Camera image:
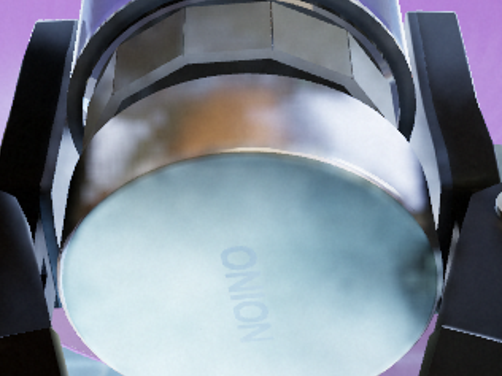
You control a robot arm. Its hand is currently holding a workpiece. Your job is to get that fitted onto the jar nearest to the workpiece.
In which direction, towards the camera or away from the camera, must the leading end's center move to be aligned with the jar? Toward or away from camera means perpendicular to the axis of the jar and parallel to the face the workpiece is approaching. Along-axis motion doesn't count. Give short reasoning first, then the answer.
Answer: Leading end at [246, 216], jar at [239, 173]
Gap along the axis ≈ 1.0 mm
Pushed straight on, it lands at [245, 210]
Its miss has a component of 36.8 px away from the camera
Scale that way ≈ 6.01 px/mm
Offset = 36.8 / 6.01 = 6.1 mm
=> towards

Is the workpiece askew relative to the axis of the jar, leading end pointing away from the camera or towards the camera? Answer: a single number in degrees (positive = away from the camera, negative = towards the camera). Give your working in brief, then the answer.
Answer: If it were straight, the workpiece would be seen about 45° from end-on
It's seen about 44° from end-on
Its tail end leans 45 - 44 = 1° towards the camera, so its leading end points away from the camera
=> +1

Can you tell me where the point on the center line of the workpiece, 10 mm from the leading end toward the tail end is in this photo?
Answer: [247, 276]

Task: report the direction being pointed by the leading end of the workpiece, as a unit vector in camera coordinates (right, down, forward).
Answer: [0.06, -0.64, 0.77]
